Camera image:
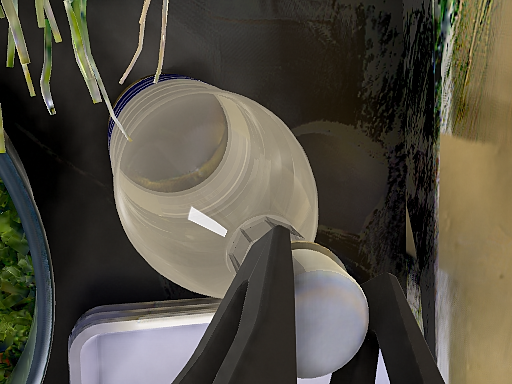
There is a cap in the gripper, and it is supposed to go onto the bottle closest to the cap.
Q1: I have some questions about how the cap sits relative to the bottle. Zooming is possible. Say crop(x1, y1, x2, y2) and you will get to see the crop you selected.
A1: crop(180, 194, 370, 384)
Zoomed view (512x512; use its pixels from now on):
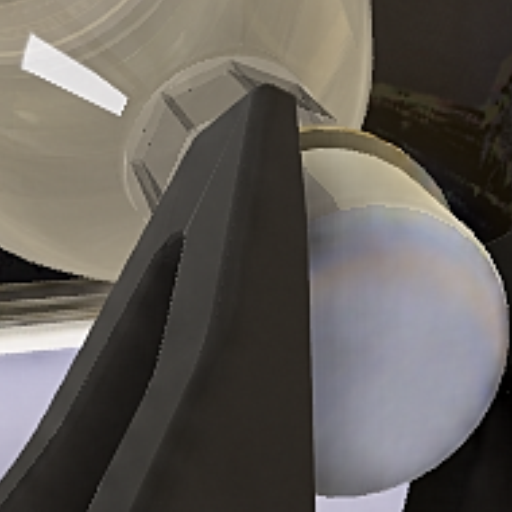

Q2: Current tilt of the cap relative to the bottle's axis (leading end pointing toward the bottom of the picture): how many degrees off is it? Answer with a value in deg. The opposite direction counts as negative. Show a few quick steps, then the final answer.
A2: Leading end at (306, 278)
10 mm back along its center line: (336, 318)
If it were straight, that would be at (341, 322)
The difference has a component of 4.4 px toward the top of the picture
At about 9.48 px/mm, that's 4.4 / 9.48 = 0.5 mm
Its tail end leans asin(0.5 / 10) = 3° that way, so its leading end points toward the bottom of the picture
Answer: 3

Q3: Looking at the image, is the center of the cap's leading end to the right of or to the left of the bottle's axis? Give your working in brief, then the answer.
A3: Leading end at (306, 278), bottle at (261, 196)
Gap along the axis ≈ 26.5 mm
Pushed straight on, it lands at (232, 183)
Its miss has a component of 28.6 px to the left
Scale that way ≈ 8.04 px/mm
Offset = 28.6 / 8.04 = 3.6 mm
Answer: Left

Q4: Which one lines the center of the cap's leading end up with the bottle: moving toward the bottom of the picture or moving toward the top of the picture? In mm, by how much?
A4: Down, 2.1 mm

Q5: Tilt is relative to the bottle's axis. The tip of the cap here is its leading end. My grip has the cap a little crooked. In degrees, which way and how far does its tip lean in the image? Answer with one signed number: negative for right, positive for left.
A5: -3°

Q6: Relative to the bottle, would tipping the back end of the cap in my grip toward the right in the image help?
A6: Yes
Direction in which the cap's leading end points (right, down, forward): [-0.22, -0.21, 0.95]
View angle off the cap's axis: 28 degrees
